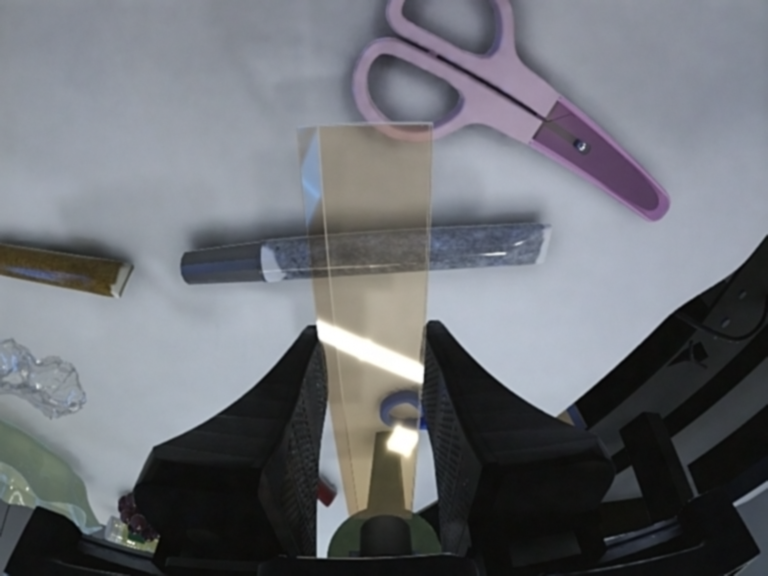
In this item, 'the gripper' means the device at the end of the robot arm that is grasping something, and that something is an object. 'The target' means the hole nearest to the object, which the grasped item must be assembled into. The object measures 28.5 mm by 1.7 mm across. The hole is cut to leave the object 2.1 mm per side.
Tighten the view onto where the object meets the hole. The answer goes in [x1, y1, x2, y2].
[240, 306, 510, 576]
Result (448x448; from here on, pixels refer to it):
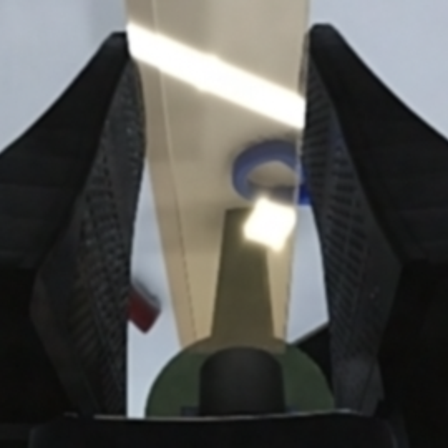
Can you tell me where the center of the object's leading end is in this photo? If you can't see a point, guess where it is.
(232, 350)
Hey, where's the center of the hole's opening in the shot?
(237, 416)
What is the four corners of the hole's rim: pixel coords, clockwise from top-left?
(185, 407), (291, 406), (291, 424), (185, 424)
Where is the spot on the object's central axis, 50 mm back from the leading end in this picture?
(227, 252)
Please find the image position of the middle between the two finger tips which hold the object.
(221, 69)
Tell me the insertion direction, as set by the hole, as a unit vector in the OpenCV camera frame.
[0.12, 0.74, 0.66]
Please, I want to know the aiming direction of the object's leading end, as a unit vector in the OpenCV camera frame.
[0.02, 0.86, 0.51]
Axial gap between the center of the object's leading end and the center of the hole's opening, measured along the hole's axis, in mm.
Unclear when looking along the axis: probably 27 to 50 mm. A look from the side would help.
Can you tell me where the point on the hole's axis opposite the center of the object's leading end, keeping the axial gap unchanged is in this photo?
(223, 399)
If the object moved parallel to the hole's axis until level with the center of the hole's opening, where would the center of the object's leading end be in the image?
(245, 374)
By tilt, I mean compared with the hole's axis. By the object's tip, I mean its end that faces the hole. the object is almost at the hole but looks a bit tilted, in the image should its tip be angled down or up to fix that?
its tip should be angled up.
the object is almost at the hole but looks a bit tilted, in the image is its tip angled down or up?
its tip is angled down.
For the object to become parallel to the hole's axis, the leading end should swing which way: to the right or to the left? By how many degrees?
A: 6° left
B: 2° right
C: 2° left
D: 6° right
D
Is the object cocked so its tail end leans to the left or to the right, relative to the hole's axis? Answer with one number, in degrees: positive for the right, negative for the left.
+6
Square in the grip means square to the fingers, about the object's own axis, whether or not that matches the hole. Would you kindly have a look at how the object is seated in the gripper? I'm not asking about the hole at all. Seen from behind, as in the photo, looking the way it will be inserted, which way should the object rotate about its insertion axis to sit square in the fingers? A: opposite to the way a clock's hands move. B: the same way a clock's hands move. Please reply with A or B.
A
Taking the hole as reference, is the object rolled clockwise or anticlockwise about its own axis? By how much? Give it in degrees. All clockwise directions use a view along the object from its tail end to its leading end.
anticlockwise, 1°
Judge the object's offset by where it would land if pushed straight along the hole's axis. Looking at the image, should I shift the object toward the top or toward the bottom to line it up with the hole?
Shift it toward the bottom of the image.
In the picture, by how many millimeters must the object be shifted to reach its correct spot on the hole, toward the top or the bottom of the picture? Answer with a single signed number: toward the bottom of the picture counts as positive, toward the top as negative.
+14.3 mm
